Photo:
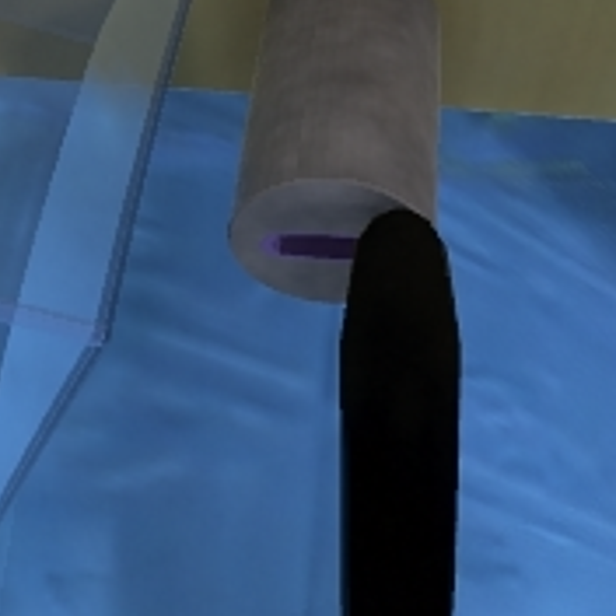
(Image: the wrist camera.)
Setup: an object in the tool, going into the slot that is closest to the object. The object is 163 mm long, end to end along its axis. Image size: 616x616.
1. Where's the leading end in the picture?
[402, 214]
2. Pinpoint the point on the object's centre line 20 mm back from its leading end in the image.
[397, 342]
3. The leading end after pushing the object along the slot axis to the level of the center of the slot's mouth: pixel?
[402, 207]
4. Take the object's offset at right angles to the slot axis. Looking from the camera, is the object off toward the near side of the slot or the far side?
Near side
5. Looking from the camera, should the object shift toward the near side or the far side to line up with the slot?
Far side
